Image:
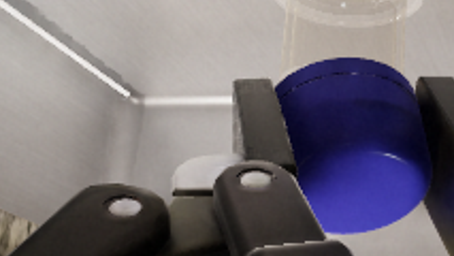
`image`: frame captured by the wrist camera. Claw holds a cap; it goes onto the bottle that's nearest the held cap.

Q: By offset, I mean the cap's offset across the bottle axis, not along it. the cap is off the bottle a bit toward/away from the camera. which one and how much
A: toward, 7 mm
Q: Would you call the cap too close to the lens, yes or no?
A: Yes
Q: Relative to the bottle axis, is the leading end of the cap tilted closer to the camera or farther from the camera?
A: farther
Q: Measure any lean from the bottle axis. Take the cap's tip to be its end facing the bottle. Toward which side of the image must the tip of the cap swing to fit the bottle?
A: Right
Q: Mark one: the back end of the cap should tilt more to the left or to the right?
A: left
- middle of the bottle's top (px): (340, 86)
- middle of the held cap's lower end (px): (338, 111)
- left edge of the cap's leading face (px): (261, 115)
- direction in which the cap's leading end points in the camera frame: [-0.04, -0.67, 0.74]
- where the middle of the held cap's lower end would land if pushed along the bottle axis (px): (341, 73)
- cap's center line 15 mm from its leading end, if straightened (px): (333, 187)
